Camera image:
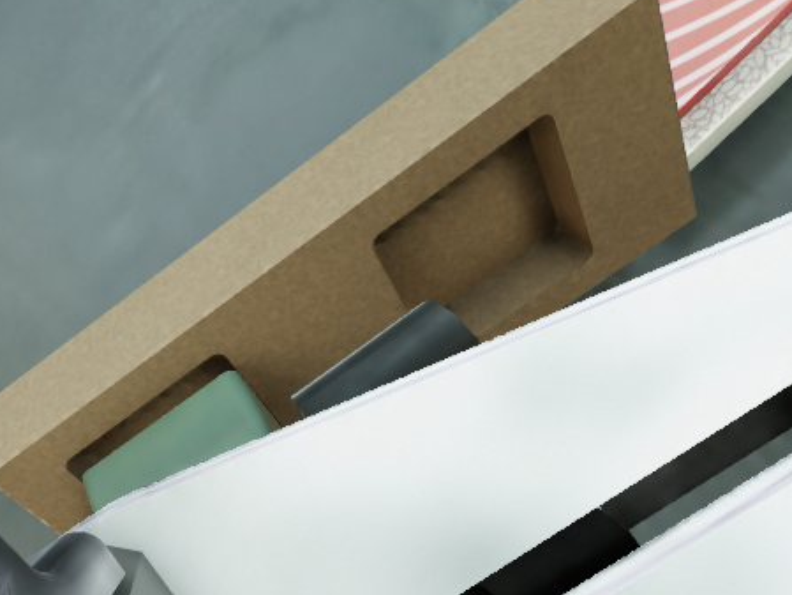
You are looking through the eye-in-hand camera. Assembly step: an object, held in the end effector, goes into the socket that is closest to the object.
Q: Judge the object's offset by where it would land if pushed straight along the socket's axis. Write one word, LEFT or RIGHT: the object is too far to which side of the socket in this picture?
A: RIGHT
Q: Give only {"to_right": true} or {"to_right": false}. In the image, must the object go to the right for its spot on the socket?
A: {"to_right": false}
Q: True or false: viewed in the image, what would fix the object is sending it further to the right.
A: False
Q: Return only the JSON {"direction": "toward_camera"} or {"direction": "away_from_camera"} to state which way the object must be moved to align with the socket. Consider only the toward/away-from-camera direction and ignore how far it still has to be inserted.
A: {"direction": "toward_camera"}
